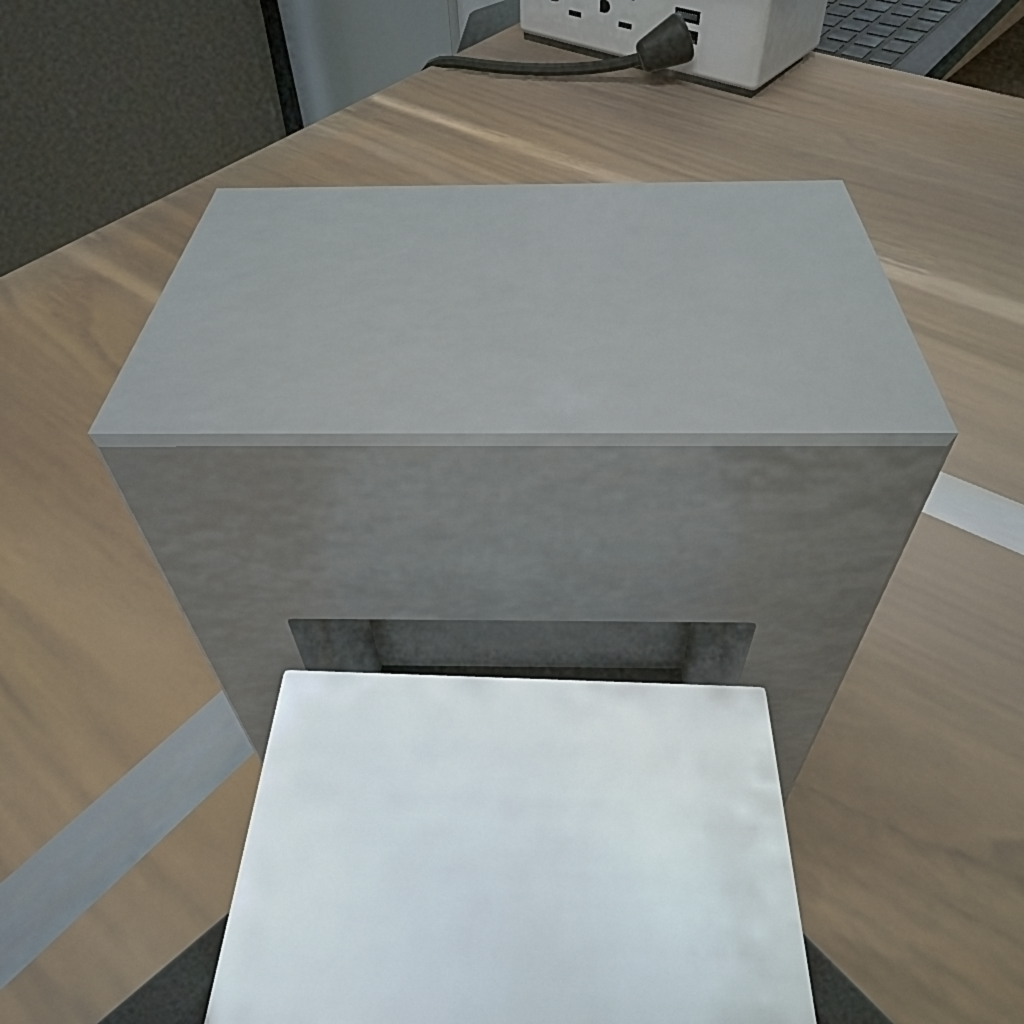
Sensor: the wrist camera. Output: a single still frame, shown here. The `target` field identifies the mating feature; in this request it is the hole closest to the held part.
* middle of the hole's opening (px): (523, 732)
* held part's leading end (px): (521, 765)
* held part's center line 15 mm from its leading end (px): (517, 883)
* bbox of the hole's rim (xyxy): [286, 618, 757, 815]
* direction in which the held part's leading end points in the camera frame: [0.04, -0.78, 0.62]
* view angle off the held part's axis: 68°
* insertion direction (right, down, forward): [0.03, -0.74, 0.67]
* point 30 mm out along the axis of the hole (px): (518, 958)
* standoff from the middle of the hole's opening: 7.9 mm
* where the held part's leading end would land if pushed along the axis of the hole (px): (523, 712)
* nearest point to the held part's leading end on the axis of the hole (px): (522, 783)
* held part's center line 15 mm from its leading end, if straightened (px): (518, 881)

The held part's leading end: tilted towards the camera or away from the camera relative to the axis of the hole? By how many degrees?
towards, 4°

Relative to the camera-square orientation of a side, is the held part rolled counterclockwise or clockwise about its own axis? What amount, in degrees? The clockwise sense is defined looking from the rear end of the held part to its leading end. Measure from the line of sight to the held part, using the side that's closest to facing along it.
0°

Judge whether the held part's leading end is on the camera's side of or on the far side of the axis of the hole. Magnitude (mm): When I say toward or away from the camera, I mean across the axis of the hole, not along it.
camera's side, 5.5 mm

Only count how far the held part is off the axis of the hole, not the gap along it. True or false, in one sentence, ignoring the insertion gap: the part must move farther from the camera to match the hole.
True, it must move farther from the camera.

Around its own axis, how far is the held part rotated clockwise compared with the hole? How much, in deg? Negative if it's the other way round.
2
